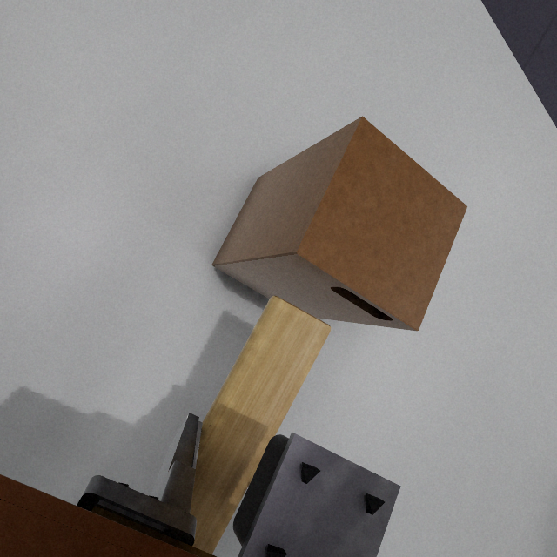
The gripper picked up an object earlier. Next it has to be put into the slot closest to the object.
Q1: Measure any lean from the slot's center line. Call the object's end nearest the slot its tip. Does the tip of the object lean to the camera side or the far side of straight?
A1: It leans to the camera side, by 8°.

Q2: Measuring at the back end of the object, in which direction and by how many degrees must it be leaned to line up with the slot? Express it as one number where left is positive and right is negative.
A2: -4°

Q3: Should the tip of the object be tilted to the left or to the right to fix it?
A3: The tip should be tilted to the left.

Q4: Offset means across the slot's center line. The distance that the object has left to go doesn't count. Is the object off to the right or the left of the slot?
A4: It's off to the left.
